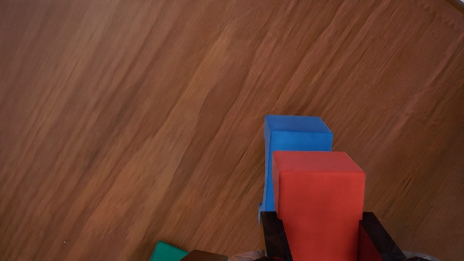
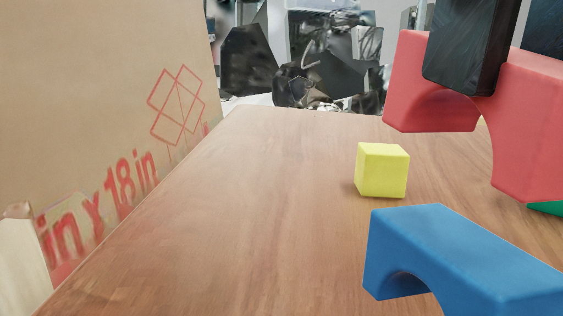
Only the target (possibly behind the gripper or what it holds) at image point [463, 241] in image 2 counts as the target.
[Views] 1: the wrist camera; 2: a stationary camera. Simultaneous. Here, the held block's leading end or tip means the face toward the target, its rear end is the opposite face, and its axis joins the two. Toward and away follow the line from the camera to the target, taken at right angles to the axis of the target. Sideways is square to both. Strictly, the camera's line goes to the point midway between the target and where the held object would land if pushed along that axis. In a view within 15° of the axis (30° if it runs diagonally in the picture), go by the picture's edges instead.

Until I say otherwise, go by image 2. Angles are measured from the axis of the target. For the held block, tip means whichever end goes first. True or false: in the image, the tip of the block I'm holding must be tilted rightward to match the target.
True
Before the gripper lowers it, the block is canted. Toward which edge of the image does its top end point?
Right
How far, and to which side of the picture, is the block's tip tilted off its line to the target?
5° to the left
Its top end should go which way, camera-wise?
Away from the camera.
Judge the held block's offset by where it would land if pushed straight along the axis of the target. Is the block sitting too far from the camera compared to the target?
Yes
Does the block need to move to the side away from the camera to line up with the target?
No
